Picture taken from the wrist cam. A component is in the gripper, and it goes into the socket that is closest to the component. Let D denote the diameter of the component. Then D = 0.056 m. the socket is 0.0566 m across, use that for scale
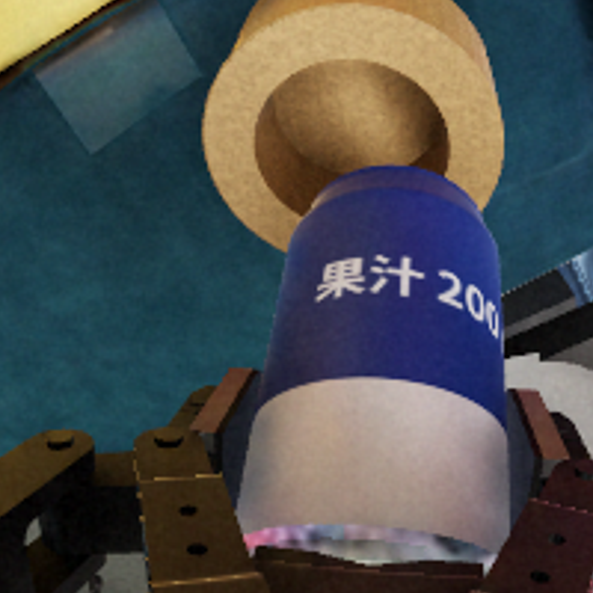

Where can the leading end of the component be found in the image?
[395, 233]

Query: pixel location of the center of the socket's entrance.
[350, 150]

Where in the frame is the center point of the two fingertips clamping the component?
[381, 424]

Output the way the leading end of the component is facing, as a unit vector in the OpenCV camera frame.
[0.08, -0.75, 0.66]

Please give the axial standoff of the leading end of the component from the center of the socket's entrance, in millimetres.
18.3 mm

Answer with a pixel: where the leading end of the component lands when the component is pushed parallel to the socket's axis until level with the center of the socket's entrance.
[397, 197]

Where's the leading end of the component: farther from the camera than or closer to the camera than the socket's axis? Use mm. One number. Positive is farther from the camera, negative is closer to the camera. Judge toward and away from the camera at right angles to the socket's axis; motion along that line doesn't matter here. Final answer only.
+14.1

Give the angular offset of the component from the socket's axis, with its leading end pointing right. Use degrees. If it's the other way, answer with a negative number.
0.0

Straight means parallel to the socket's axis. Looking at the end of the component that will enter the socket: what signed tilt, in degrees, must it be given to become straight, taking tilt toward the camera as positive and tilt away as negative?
-9.5°

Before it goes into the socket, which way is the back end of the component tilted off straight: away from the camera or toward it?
The back end is tilted 9.5° away from the camera.
